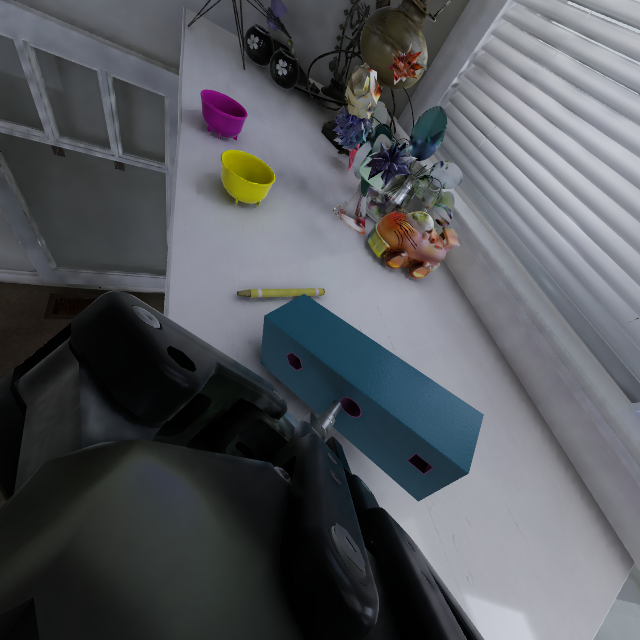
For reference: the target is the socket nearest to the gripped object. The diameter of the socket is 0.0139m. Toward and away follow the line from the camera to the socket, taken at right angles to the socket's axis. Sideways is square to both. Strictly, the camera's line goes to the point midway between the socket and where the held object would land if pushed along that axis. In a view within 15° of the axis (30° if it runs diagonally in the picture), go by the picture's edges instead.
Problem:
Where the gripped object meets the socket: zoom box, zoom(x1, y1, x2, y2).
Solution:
zoom(290, 340, 390, 440)
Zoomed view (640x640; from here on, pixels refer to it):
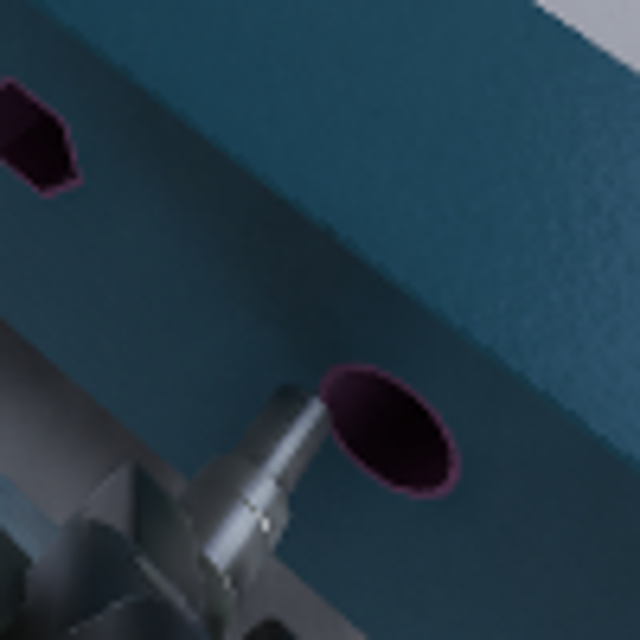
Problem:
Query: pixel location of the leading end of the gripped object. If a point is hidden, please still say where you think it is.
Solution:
(303, 409)
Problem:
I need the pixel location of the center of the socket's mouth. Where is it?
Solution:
(387, 431)
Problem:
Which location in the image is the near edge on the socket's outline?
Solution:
(415, 398)
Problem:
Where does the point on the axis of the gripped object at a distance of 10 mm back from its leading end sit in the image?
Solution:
(252, 485)
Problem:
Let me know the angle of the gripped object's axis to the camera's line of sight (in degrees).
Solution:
51
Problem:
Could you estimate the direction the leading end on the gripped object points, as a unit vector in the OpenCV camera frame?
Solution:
[0.50, -0.41, 0.76]
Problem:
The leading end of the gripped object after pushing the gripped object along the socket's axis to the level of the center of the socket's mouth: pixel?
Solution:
(337, 369)
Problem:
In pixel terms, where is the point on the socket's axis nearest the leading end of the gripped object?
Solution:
(353, 473)
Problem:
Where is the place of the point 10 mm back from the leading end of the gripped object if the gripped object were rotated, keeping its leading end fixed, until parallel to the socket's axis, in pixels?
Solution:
(239, 483)
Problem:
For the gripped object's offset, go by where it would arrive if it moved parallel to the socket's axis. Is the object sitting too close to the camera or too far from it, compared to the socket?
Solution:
Too close
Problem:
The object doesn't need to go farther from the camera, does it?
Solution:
Yes, it does.
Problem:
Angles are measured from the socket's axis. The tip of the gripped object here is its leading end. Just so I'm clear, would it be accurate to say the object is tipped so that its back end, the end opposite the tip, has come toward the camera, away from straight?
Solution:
Yes
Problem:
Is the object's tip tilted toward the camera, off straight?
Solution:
No.
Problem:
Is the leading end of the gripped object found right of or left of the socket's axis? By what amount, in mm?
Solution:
7.1 mm left
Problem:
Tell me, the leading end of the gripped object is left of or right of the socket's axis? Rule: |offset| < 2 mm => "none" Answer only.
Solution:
Left
